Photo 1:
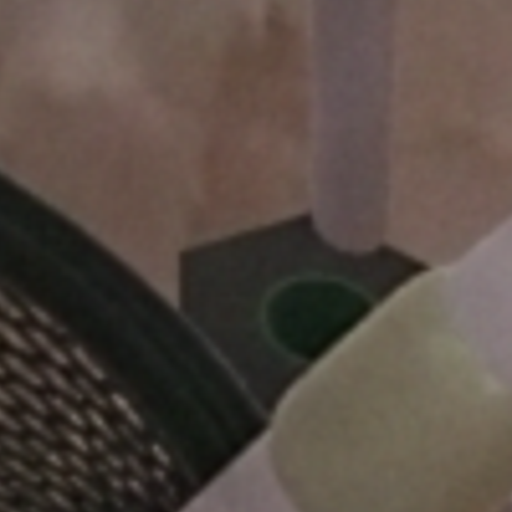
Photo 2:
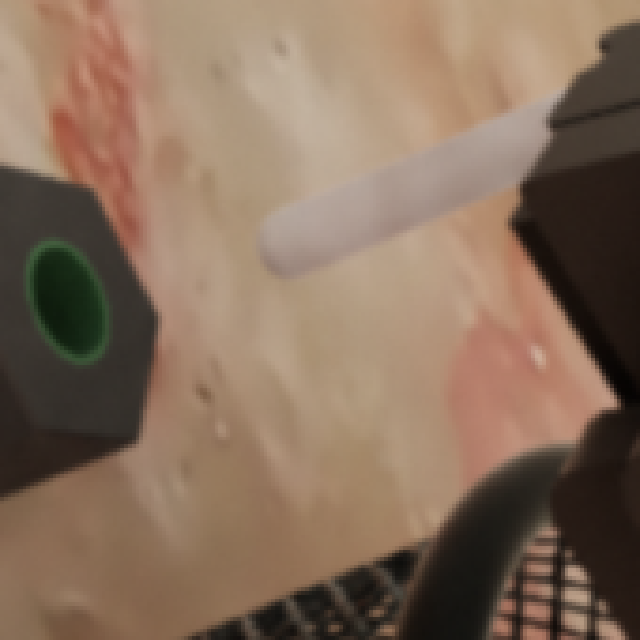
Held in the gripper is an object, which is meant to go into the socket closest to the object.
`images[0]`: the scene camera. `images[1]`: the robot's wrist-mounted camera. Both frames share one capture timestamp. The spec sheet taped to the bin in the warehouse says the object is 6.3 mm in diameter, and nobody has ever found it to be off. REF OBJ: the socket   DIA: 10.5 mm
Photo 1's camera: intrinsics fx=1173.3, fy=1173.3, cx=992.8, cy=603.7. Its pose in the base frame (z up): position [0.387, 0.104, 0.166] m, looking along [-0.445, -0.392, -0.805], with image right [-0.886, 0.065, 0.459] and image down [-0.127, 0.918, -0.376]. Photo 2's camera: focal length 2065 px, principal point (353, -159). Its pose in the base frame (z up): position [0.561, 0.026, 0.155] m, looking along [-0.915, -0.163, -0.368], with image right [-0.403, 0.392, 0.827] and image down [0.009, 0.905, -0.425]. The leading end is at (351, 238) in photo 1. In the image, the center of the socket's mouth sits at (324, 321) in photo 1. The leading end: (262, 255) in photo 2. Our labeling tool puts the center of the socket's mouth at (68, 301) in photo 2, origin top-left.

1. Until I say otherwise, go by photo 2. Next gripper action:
Move the object 0.3 cm toward the top of the picture and 0.3 cm to the near side. Then push it straight in.
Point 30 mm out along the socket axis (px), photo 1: (324, 120)
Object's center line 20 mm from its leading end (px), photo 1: (354, 79)
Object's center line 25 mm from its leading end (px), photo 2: (500, 154)
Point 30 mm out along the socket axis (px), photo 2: (336, 183)
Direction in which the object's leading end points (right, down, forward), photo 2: [-0.83, 0.42, 0.38]
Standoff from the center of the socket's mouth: 1.9 cm
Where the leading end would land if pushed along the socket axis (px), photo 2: (96, 327)
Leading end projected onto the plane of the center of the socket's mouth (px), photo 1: (348, 351)
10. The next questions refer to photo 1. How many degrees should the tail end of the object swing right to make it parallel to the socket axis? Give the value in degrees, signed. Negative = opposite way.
0
